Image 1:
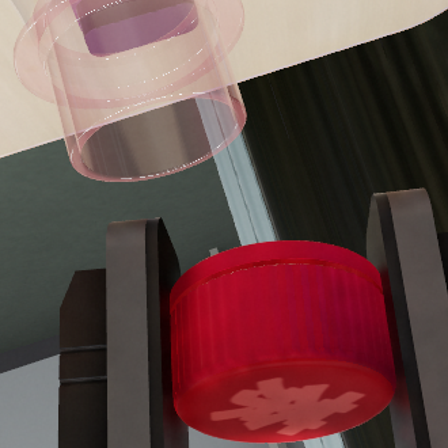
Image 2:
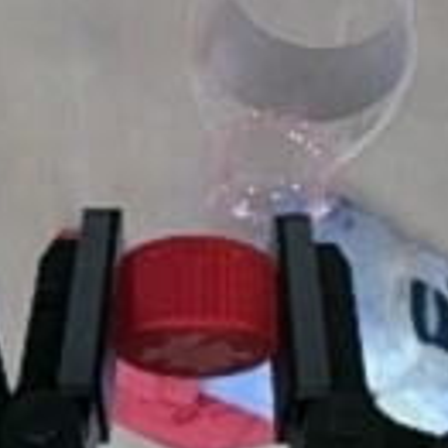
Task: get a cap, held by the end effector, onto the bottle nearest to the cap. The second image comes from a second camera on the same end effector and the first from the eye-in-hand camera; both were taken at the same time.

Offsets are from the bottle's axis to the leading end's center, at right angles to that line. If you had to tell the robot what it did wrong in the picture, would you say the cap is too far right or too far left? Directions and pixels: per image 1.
I'd say it's too far right.
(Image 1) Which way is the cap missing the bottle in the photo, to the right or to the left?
It's missing it to the right.
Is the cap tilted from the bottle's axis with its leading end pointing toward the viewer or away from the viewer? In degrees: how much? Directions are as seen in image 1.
Away, 16.6°
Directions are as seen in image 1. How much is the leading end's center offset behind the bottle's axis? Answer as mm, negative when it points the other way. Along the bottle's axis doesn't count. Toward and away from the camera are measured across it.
7.1
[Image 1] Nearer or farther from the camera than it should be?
farther
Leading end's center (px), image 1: [275, 297]
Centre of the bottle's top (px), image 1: [160, 141]
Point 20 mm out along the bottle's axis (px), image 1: [200, 277]
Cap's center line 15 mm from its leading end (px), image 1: [285, 398]
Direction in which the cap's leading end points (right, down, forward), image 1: [-0.07, -0.86, 0.51]
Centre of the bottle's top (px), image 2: [261, 218]
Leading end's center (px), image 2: [196, 271]
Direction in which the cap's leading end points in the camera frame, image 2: [-0.02, -0.87, 0.49]
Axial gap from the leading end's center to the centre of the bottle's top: 24.0 mm
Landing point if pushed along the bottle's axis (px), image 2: [222, 186]
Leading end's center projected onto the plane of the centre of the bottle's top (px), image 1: [226, 143]
